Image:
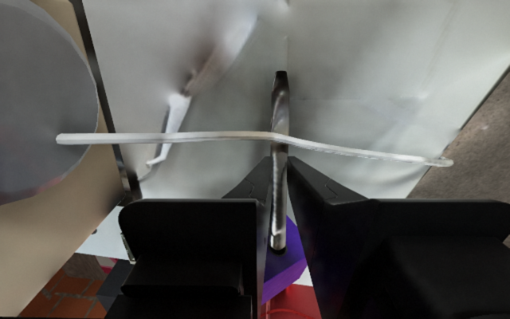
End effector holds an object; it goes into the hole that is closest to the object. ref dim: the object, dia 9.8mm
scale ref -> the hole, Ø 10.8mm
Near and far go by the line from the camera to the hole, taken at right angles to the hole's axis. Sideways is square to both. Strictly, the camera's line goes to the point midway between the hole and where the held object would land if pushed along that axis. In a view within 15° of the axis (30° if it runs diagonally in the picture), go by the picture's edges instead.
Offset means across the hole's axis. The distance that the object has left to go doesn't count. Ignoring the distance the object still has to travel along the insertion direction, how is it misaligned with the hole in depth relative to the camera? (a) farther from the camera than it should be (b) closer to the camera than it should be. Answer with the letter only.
b
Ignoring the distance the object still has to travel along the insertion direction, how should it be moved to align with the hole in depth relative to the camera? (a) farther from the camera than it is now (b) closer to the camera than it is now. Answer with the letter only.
a
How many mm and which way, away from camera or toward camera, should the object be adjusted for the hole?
5.1 mm away from the camera.
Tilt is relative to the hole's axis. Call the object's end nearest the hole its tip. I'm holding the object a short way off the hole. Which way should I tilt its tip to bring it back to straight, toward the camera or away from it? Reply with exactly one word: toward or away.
away
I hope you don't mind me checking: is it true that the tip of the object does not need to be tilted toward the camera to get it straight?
Yes
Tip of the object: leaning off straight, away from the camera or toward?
Toward
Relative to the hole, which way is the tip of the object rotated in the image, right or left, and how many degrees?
Right, 19 degrees
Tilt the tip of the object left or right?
Left
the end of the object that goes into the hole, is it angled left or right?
right
